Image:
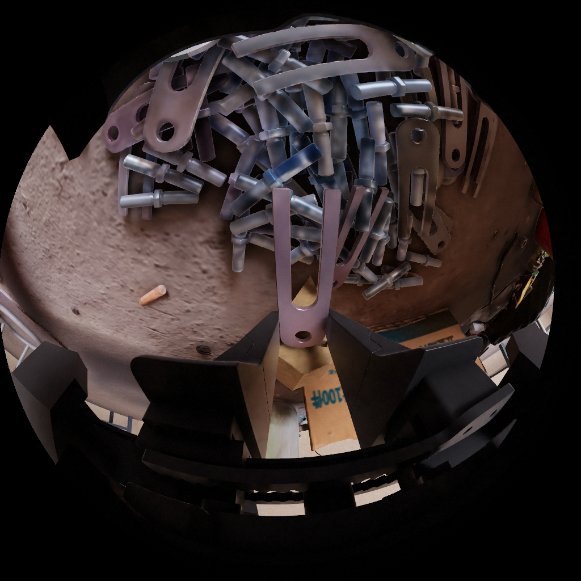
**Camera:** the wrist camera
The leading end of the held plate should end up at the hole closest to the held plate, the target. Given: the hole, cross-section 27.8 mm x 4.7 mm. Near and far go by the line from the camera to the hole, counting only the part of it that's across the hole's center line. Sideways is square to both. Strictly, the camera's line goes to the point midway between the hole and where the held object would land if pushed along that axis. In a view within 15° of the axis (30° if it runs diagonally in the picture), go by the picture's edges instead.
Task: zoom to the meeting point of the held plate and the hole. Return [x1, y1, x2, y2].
[240, 160, 450, 370]
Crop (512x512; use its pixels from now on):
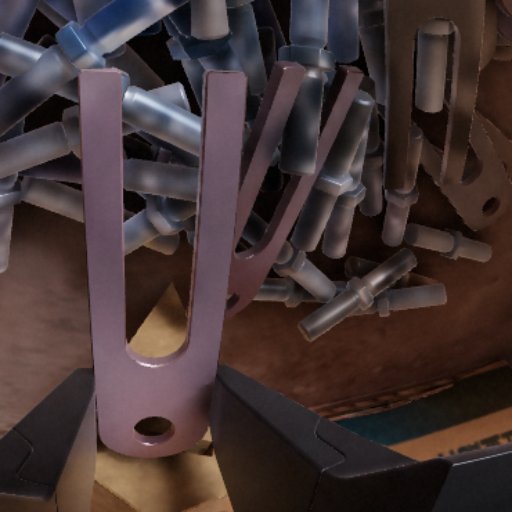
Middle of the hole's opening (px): (162, 441)
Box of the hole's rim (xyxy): [108, 424, 212, 456]
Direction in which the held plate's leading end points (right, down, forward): [0.01, 0.83, 0.56]
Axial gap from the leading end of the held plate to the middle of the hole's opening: 3.6 mm
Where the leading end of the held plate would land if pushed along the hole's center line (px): (148, 460)
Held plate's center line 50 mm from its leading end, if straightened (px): (214, 316)

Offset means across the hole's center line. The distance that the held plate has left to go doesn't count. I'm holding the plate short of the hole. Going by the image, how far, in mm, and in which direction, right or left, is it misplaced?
1.0 mm, left

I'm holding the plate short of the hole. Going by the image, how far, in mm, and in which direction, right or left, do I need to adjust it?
1.0 mm, right

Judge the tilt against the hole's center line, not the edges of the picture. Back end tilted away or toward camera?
away

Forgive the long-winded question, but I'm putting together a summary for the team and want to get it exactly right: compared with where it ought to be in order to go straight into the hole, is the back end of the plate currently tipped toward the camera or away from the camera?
Away

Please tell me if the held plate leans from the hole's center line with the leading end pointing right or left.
Right

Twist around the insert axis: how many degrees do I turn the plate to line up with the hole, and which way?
7°, clockwise

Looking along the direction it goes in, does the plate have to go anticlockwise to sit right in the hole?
No

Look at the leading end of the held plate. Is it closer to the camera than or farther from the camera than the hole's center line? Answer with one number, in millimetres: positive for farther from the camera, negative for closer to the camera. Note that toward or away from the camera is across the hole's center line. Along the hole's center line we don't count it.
-7.0

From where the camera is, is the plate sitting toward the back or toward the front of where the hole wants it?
front
